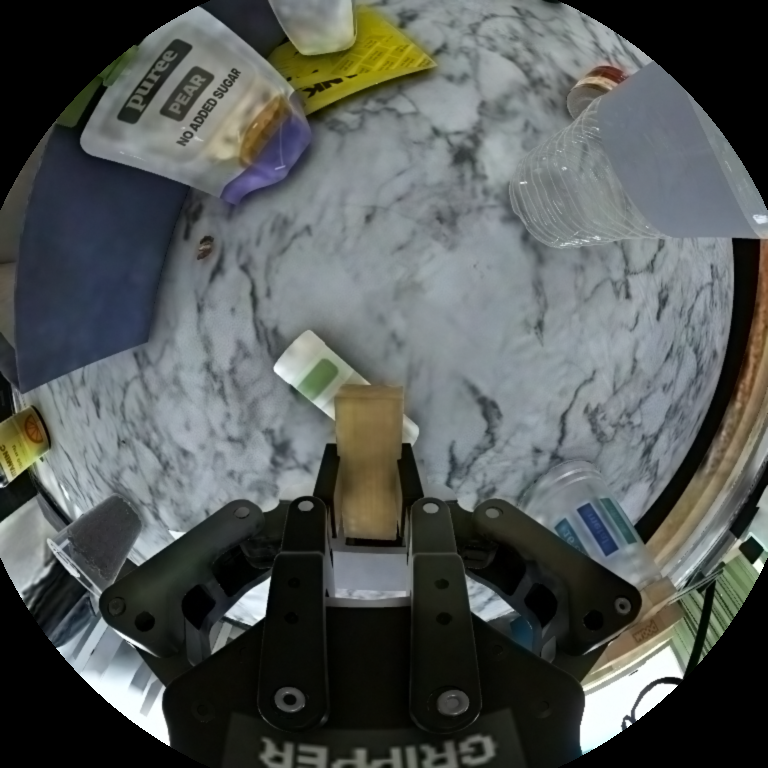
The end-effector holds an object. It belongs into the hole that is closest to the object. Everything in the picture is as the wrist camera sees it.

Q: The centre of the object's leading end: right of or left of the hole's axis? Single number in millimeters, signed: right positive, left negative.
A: -3.1

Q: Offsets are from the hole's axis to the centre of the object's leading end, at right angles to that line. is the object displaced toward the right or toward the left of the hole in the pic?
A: toward the left

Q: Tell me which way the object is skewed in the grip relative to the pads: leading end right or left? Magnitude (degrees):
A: 0°

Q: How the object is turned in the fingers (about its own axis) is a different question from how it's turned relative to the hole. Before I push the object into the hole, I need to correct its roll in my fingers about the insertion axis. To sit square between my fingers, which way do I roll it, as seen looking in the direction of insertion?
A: Counterclockwise

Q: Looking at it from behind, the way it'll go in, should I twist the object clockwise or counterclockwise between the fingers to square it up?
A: counterclockwise

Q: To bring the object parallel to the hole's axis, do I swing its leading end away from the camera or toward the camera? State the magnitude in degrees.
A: 0°

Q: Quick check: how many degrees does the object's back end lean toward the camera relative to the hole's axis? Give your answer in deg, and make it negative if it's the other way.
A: 0

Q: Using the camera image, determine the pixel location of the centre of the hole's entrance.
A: (377, 532)

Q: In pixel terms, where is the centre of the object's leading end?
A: (371, 528)

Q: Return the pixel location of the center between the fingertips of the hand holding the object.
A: (369, 463)

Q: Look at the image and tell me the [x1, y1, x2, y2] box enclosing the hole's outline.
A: [348, 520, 405, 545]

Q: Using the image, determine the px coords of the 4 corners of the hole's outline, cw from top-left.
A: (352, 520), (404, 521), (405, 545), (348, 544)

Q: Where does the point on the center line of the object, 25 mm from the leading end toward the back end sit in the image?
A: (370, 492)

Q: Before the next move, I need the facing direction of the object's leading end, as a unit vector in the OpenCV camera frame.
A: [-0.02, 0.94, 0.33]

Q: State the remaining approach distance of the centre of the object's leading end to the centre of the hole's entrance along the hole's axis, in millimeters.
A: 3.1 mm

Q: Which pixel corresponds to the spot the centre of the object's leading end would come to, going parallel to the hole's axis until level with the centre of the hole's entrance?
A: (371, 532)

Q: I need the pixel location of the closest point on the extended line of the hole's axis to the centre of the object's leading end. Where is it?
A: (377, 528)
